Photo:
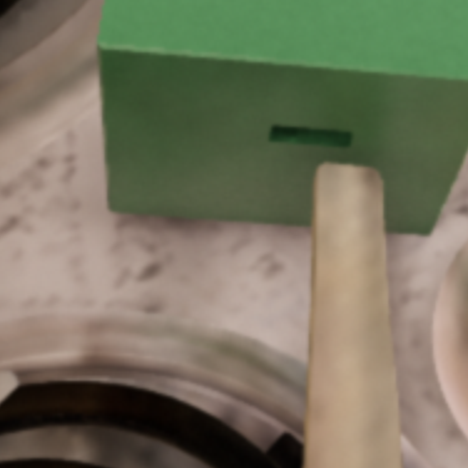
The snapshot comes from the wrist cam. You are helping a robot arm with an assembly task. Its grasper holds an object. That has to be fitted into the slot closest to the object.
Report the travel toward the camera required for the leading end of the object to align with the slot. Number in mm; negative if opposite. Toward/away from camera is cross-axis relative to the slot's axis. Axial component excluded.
6.7
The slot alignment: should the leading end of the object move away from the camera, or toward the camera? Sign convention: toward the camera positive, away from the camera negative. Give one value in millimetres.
6.7
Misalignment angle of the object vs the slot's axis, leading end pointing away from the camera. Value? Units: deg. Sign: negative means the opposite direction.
8
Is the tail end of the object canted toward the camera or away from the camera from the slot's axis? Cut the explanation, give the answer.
toward
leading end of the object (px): x=347, y=170
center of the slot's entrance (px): x=310, y=136
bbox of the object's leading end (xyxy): [314, 161, 381, 179]
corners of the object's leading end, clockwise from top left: x=316, y=161, x=381, y=168, x=378, y=179, x=314, y=173
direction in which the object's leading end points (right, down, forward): [0.01, -0.73, 0.68]
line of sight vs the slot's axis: 61°
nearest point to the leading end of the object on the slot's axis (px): x=310, y=149
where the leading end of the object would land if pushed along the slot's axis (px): x=347, y=158
